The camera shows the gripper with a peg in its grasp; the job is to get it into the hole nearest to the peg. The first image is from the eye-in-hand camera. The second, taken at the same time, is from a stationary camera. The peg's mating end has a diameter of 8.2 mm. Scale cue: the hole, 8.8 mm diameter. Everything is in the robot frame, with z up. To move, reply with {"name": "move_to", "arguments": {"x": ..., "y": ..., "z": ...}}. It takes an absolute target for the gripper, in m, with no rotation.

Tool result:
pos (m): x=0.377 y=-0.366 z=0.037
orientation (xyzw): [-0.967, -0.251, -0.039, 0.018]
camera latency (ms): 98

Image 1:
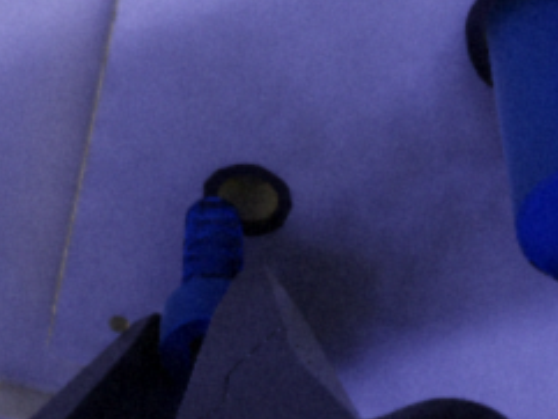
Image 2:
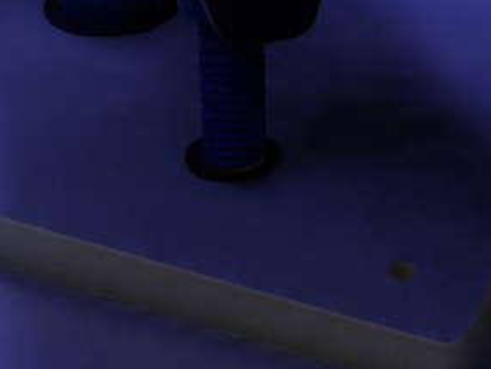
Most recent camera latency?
98 ms

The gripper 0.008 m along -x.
{"name": "move_to", "arguments": {"x": 0.369, "y": -0.366, "z": 0.037}}

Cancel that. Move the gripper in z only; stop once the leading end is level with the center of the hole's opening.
{"name": "move_to", "arguments": {"x": 0.377, "y": -0.366, "z": 0.034}}
